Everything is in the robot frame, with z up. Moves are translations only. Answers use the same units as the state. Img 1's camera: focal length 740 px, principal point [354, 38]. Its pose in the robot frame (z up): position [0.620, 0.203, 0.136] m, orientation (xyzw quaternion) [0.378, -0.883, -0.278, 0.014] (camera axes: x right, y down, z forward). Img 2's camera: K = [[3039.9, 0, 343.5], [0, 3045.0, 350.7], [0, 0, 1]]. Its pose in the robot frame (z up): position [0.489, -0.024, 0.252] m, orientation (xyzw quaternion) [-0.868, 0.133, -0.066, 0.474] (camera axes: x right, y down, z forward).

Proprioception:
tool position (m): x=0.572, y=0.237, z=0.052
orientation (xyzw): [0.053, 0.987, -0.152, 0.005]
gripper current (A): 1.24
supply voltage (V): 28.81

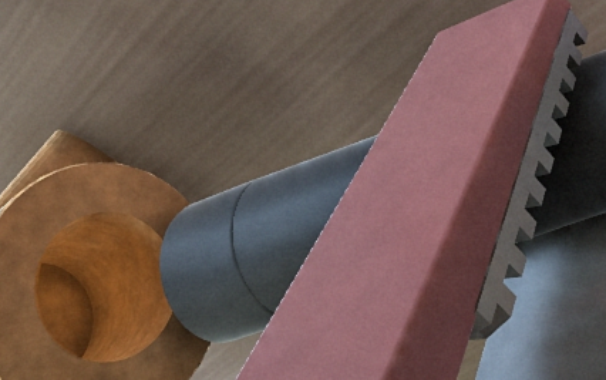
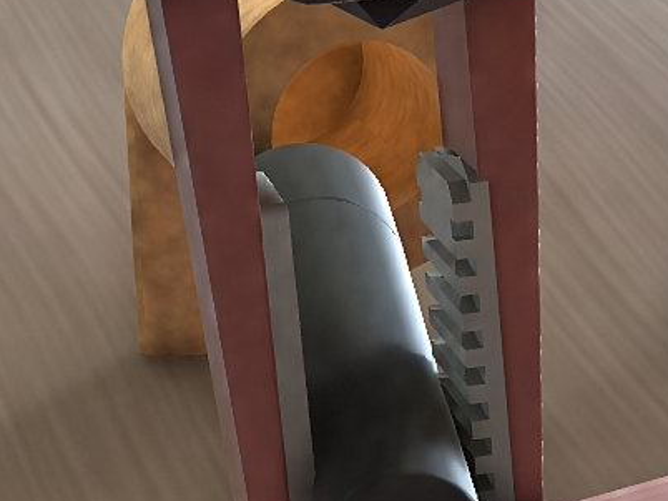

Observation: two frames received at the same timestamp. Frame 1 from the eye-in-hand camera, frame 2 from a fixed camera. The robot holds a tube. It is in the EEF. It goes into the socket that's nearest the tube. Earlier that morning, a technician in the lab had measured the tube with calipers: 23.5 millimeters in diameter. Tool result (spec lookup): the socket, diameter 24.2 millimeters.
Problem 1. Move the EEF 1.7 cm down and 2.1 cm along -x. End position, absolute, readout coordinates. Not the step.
x=0.551, y=0.237, z=0.035
